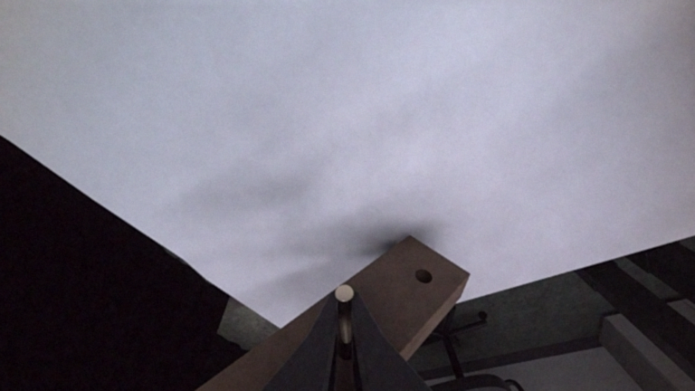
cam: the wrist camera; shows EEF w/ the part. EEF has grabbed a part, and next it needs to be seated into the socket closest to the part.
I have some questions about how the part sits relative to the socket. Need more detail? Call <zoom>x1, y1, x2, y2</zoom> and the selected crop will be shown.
<zoom>290, 291, 390, 391</zoom>
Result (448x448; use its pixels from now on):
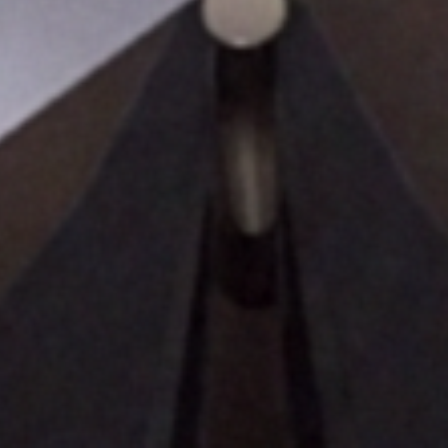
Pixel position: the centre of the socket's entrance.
(255, 251)
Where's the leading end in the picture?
(254, 210)
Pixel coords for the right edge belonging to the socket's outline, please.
(303, 244)
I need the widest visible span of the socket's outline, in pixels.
111
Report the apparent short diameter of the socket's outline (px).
95
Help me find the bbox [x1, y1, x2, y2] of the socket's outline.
[208, 199, 303, 309]
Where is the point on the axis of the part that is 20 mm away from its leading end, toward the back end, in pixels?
(249, 119)
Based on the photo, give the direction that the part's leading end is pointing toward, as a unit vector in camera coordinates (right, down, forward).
[0.02, 0.84, 0.54]
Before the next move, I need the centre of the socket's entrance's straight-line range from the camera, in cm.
13.6 cm
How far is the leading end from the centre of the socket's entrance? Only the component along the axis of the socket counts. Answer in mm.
2.3 mm
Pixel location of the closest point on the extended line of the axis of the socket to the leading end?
(254, 242)
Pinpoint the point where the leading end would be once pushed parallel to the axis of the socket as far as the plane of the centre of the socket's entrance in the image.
(254, 219)
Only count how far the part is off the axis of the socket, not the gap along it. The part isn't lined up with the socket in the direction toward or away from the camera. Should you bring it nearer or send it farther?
Nearer
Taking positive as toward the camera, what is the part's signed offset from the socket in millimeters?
-3.3 mm
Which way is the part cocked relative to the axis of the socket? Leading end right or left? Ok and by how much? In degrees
1° left
